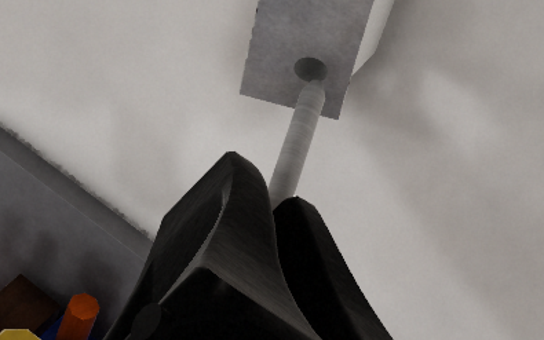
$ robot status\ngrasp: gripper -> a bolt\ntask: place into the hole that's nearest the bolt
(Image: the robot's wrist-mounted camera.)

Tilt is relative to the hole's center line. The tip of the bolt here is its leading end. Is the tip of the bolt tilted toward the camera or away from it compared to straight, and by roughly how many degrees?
Toward the camera, 8°
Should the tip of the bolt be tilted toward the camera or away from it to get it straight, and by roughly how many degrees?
Away from the camera, 8°
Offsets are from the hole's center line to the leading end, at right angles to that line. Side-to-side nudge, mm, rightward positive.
-2 mm
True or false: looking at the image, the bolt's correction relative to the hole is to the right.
False
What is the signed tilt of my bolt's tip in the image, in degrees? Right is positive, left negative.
4°
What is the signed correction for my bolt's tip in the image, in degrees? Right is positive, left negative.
-4°
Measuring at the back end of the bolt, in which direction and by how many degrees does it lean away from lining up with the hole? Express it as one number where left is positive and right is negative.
+4°
